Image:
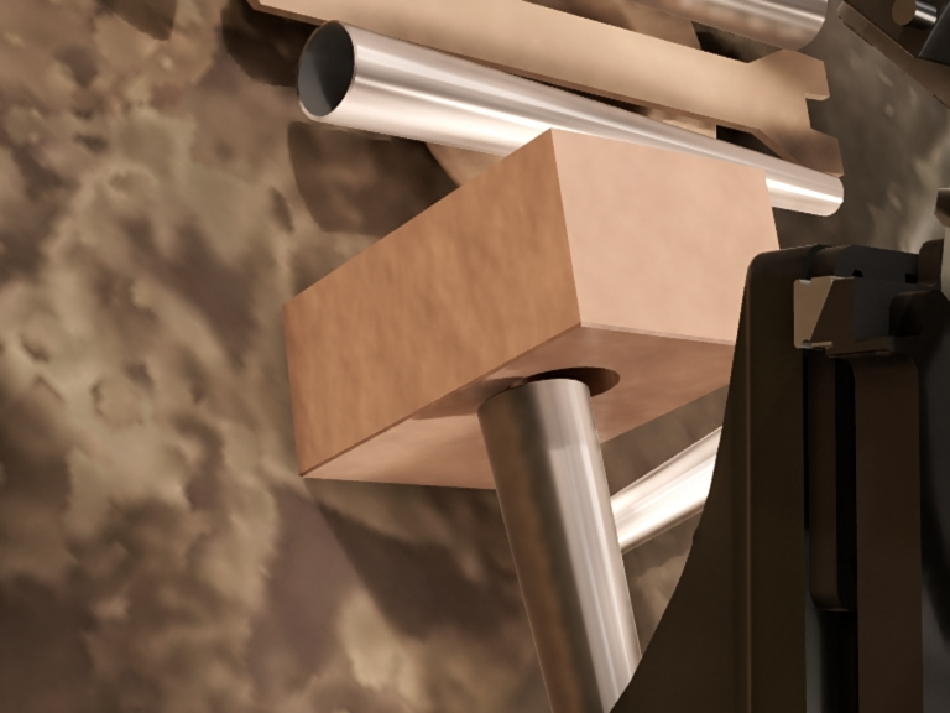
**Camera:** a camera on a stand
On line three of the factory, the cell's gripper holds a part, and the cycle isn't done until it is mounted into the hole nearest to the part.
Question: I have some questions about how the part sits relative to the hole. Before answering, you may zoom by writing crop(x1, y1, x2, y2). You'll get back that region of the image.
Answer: crop(330, 233, 810, 713)
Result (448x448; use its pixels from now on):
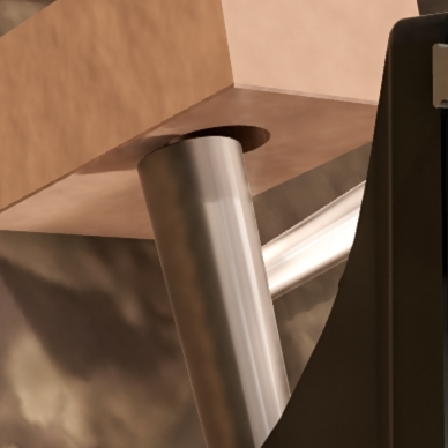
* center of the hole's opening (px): [216, 143]
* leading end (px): [188, 155]
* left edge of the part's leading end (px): [136, 167]
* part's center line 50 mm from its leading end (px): [244, 405]
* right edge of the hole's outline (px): [270, 135]
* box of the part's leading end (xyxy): [136, 135, 240, 174]
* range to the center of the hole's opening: 37.9 cm
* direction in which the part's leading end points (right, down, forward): [-0.20, -0.92, 0.33]
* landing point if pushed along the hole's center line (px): [187, 148]
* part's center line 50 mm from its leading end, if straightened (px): [225, 409]
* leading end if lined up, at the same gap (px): [217, 150]
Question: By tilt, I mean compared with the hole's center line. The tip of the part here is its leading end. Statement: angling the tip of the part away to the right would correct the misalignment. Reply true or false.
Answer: true
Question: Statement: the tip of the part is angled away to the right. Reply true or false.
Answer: false
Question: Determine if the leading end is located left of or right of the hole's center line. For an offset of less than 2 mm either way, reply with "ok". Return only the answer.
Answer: left
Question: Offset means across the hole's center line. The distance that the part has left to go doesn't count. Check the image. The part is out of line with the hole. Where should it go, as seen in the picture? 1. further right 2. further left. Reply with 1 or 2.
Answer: 1
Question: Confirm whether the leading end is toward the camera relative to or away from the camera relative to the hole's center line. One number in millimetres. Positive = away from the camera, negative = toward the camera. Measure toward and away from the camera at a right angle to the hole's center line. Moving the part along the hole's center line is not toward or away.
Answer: 0.3
